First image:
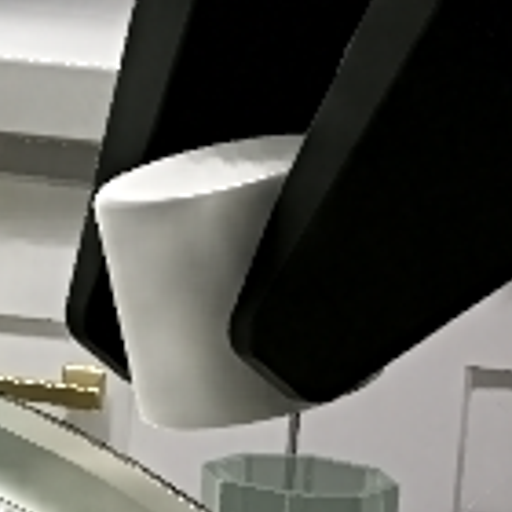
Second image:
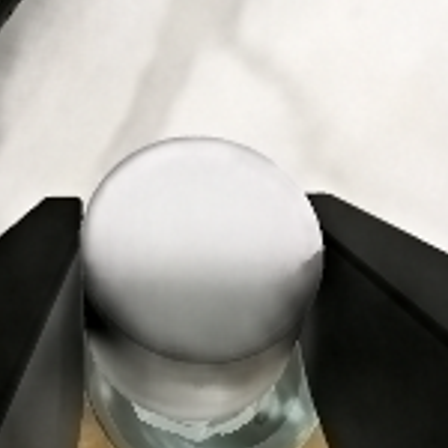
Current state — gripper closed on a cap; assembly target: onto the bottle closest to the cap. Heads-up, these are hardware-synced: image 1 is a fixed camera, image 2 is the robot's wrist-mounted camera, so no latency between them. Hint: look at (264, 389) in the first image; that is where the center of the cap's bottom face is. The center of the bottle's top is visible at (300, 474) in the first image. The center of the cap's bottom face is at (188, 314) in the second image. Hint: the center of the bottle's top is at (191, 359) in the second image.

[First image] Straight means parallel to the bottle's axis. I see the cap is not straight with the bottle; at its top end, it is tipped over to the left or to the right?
It is tipped to the left.
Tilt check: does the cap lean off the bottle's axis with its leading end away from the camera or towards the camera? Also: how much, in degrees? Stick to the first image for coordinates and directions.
away, 4°
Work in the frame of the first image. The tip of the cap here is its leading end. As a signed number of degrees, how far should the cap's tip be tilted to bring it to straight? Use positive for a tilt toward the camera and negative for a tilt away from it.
+4°
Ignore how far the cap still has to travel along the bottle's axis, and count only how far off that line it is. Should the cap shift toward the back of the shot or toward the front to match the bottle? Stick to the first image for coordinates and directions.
Toward the back
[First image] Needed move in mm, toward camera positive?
-2.4 mm
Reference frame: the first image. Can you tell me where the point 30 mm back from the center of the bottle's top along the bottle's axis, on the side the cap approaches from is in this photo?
(328, 150)
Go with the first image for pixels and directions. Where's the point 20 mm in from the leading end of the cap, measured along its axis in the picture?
(216, 178)
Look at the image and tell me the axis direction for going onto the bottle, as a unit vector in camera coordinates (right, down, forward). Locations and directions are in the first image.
[-0.06, 0.98, 0.19]
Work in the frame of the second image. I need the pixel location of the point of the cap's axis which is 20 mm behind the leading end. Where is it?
(200, 243)
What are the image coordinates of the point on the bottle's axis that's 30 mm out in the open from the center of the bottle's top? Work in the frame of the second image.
(172, 355)
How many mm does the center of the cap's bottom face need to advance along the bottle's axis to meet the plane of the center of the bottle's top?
8.0 mm
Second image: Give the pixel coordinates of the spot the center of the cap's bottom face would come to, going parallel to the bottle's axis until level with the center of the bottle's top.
(192, 318)
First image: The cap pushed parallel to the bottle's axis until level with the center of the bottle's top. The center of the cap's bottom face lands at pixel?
(256, 475)
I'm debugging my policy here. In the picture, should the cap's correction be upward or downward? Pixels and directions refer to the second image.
Downward
